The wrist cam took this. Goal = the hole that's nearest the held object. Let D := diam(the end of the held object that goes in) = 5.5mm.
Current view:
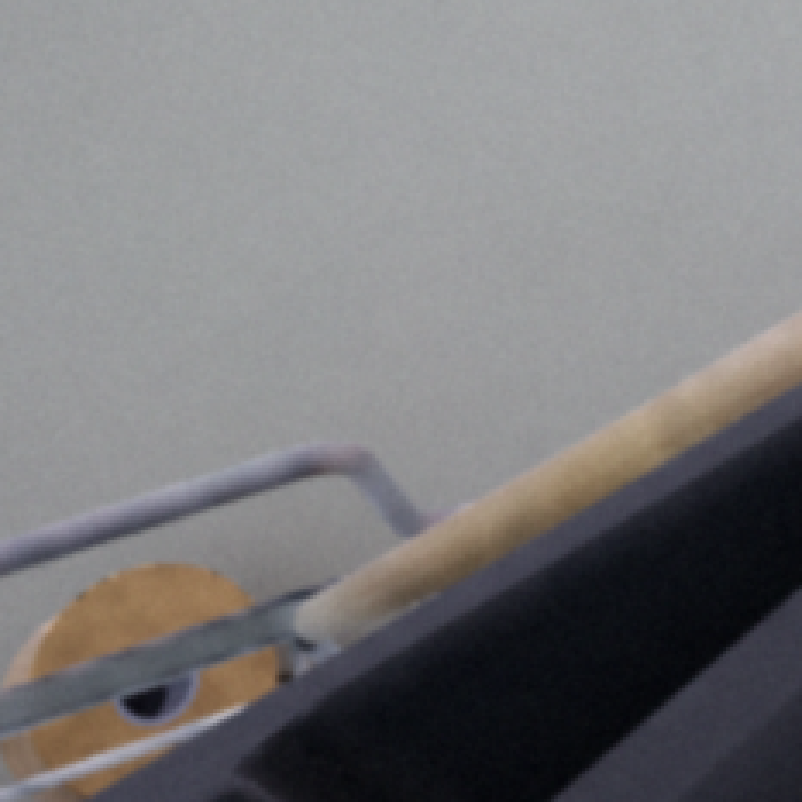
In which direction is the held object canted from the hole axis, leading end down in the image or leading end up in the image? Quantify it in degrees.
Down, 3°
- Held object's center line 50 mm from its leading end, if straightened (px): (432, 565)
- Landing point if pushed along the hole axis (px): (163, 693)
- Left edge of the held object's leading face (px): (293, 619)
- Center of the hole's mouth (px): (155, 683)
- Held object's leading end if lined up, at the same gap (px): (306, 606)
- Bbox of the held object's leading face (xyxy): [292, 597, 339, 644]
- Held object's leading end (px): (316, 620)
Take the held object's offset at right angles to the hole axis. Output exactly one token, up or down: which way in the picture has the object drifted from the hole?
down
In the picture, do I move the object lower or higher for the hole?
Move it higher in the picture.
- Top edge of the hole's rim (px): (161, 648)
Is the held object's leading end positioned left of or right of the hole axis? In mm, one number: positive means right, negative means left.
1.3
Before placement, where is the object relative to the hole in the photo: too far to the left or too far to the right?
It's too far to the right.
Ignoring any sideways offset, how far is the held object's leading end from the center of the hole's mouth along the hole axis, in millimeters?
Hard to tell when looking along the axis: roughly 76 to 115 mm. A look from the side would settle it.
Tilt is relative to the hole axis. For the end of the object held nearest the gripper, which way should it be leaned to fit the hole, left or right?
left
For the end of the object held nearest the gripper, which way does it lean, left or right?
right
